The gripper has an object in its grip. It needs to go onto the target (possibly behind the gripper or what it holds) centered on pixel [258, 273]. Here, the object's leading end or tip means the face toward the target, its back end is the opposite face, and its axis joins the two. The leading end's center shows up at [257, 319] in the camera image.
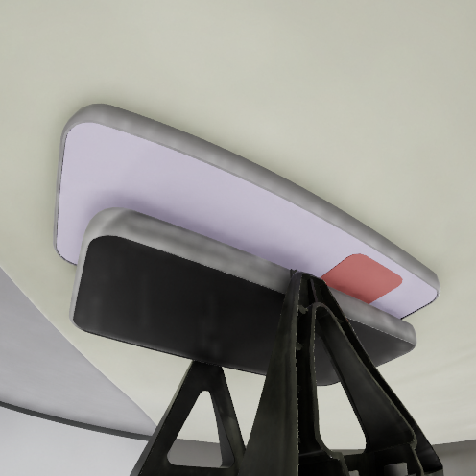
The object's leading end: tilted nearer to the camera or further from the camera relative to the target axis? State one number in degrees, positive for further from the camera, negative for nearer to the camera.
+1
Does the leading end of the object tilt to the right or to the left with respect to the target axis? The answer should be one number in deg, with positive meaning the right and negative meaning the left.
-3
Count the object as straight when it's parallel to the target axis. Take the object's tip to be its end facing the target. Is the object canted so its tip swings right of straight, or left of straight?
Left
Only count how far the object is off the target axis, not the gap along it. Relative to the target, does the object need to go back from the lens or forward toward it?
Forward toward the lens, 24.8 mm.
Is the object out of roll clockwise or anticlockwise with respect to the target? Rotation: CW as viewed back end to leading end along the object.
Clockwise
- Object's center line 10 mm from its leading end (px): [257, 339]
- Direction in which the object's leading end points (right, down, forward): [0.07, -0.85, 0.52]
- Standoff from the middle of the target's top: 7.0 mm
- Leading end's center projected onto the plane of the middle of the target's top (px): [257, 305]
